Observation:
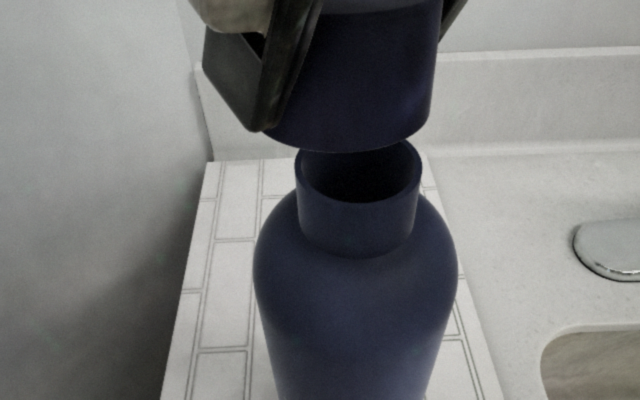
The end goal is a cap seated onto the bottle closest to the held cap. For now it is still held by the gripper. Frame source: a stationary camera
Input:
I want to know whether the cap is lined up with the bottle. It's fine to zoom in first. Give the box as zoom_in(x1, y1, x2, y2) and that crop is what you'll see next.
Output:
zoom_in(110, 0, 500, 390)
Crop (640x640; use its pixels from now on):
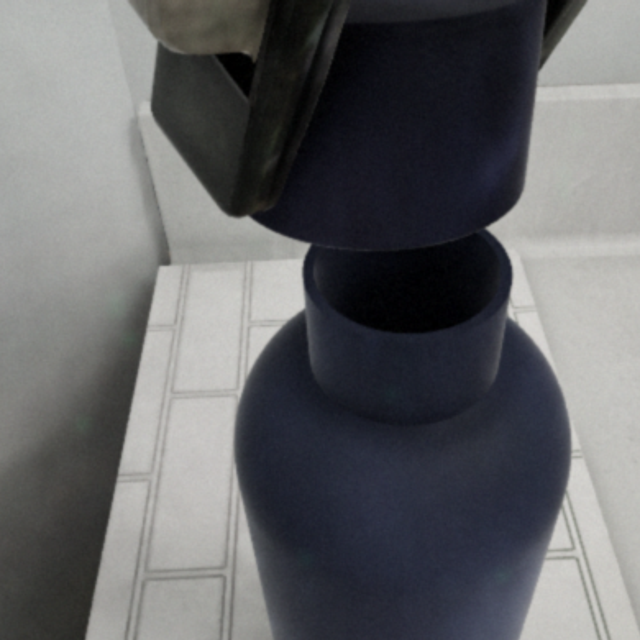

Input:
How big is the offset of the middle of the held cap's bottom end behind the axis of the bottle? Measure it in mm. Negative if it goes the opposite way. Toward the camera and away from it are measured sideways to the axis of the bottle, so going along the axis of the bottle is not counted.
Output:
-7

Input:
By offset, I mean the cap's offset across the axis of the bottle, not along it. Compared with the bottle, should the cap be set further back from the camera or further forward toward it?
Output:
Further back

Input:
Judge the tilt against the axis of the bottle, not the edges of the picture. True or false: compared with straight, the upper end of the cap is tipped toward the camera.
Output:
False

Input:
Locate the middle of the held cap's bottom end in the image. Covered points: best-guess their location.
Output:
(376, 180)

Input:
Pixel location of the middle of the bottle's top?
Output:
(406, 267)

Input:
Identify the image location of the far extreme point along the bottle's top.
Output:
(406, 204)

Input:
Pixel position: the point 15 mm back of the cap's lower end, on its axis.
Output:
(376, 78)

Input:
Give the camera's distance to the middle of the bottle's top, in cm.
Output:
13.5 cm

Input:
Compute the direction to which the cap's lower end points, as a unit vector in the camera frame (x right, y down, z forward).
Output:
[0.03, 0.81, 0.59]

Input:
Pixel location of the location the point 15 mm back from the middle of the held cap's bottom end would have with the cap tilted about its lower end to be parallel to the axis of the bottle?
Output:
(376, 85)

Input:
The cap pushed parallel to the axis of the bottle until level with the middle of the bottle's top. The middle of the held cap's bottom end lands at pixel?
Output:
(376, 295)

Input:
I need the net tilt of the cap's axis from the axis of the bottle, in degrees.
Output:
8.9
